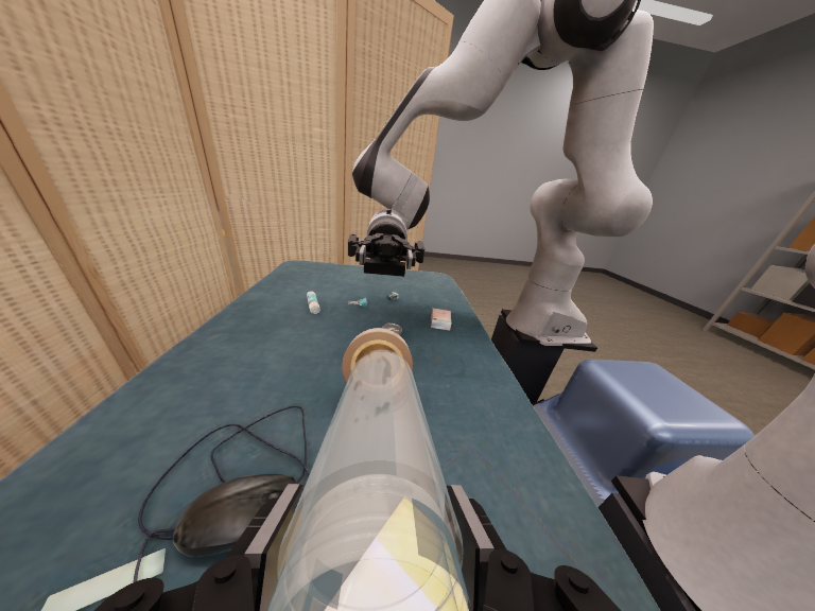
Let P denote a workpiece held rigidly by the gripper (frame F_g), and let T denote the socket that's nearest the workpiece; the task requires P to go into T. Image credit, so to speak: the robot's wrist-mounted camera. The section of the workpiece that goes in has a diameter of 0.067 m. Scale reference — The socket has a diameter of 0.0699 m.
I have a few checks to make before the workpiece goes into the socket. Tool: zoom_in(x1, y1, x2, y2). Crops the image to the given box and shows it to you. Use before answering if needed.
zoom_in(180, 121, 670, 611)
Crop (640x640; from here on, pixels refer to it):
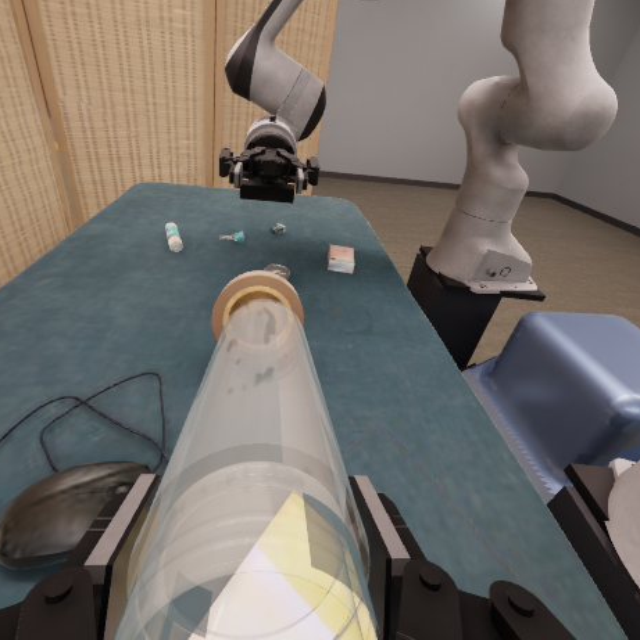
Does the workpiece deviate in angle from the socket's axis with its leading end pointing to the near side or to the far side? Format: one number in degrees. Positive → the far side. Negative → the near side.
-1
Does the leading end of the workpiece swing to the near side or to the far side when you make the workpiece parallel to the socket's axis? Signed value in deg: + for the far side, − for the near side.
1
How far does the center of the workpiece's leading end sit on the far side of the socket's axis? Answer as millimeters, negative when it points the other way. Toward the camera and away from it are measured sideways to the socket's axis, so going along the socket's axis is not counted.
-21
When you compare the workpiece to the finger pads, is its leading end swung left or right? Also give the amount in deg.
0°
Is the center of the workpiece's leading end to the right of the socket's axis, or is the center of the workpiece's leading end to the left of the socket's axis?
Right
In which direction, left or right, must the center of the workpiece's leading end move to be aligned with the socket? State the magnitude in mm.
6 mm left
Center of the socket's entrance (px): (258, 320)
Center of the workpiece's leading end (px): (263, 337)
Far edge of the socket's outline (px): (256, 349)
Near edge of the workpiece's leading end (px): (266, 298)
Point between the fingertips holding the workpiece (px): (255, 502)
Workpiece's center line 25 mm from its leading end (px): (262, 351)
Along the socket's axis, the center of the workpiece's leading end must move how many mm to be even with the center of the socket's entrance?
Hard to tell from this far: about 96 to 135 mm. A closer look would help.
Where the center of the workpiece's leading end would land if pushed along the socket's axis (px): (264, 302)
